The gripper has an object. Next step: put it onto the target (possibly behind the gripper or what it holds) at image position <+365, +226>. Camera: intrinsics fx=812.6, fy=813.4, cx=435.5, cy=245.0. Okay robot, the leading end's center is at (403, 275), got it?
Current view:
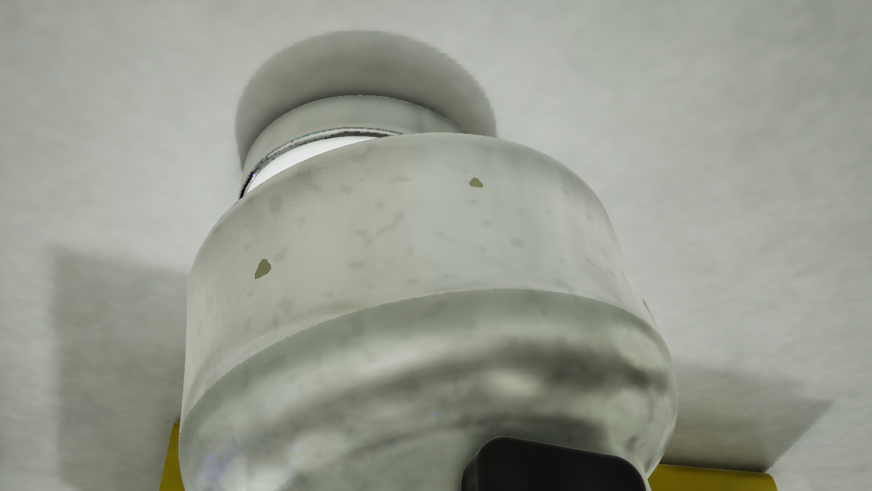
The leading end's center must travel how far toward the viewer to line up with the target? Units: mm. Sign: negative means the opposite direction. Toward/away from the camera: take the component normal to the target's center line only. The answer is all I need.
-33

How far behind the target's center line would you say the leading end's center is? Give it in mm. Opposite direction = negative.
-33

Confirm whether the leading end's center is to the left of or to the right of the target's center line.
Right

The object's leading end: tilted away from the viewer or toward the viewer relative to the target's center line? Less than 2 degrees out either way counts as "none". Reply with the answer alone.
none

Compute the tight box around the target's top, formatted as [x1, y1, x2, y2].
[237, 131, 490, 301]

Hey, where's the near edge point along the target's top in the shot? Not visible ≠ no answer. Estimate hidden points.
(367, 131)

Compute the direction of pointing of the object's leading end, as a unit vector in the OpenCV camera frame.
[-0.17, -0.78, 0.61]

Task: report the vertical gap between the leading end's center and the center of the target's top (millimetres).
41

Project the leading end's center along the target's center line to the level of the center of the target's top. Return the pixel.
(407, 129)
